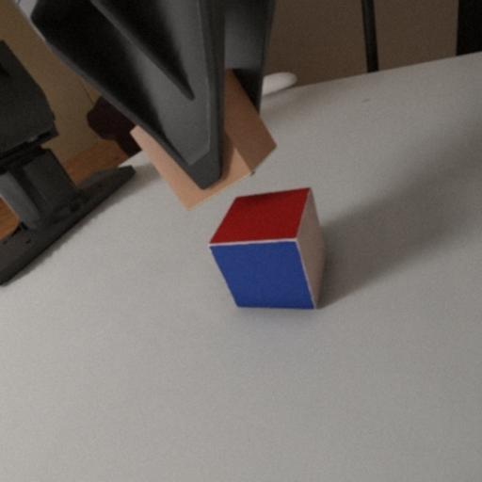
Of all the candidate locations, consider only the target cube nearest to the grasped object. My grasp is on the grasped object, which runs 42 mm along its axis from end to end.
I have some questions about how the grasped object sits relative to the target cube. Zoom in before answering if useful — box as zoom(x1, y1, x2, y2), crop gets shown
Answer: zoom(150, 100, 360, 310)
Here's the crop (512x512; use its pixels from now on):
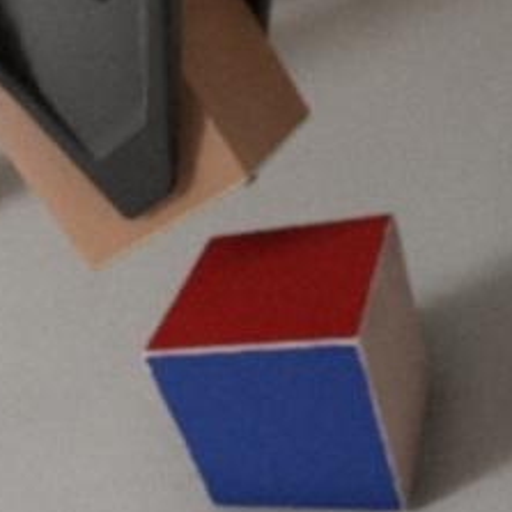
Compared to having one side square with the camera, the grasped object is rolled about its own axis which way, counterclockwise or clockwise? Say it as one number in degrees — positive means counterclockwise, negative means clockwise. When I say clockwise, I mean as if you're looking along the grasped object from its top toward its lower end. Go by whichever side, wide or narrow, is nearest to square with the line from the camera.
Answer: -30
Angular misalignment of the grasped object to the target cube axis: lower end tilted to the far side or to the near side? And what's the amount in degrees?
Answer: 17 degrees to the near side
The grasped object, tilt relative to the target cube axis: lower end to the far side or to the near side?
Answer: Near side
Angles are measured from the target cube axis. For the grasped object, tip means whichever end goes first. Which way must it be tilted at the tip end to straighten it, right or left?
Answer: left
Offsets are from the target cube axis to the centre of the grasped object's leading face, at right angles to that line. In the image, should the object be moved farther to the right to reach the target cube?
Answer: Yes
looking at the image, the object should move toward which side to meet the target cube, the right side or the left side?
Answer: the right side
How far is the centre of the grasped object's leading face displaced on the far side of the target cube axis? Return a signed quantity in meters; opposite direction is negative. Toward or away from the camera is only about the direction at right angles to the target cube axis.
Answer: +0.016
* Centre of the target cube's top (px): (272, 279)
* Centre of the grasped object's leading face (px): (209, 194)
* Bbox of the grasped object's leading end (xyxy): [94, 115, 318, 277]
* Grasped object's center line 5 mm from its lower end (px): (195, 172)
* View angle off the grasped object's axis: 84 degrees
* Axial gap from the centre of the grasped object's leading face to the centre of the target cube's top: 0.013 m
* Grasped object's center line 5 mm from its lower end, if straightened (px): (201, 171)
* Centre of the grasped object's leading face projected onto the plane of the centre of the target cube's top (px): (230, 251)
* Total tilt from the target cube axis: 22 degrees
